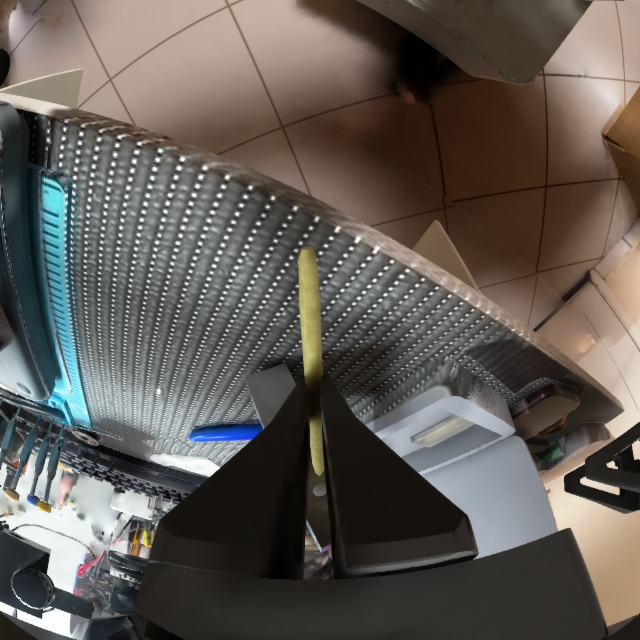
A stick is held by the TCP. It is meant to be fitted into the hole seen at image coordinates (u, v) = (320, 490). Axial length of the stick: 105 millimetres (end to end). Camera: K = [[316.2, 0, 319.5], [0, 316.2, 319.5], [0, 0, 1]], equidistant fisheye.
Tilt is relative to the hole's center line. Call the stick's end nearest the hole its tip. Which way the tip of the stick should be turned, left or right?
It should be turned to the left.
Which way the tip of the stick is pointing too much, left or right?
It points too much to the right.
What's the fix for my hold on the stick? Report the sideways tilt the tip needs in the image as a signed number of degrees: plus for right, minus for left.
-2°
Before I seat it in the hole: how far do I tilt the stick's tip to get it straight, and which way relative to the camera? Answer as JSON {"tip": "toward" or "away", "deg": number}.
{"tip": "away", "deg": 16}
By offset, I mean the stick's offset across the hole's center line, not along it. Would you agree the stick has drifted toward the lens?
No
